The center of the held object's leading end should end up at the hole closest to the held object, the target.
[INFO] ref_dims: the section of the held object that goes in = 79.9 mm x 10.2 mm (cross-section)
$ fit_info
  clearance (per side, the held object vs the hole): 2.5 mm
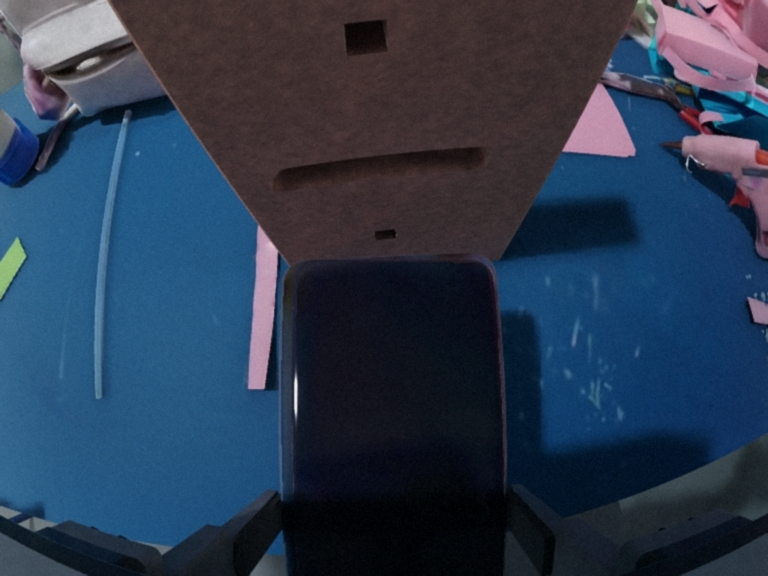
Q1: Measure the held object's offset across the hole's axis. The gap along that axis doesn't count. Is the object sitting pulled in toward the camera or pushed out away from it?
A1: Pushed out away from the camera, 13.0 mm.
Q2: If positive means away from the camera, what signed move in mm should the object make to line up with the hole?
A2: -13.0 mm
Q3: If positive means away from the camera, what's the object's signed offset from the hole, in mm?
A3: +13.0 mm
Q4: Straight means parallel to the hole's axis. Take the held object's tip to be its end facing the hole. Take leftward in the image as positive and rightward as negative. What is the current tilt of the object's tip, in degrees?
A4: -5°
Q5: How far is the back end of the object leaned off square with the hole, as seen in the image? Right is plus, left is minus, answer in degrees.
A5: -5°
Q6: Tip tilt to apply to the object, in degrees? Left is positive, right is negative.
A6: +5°
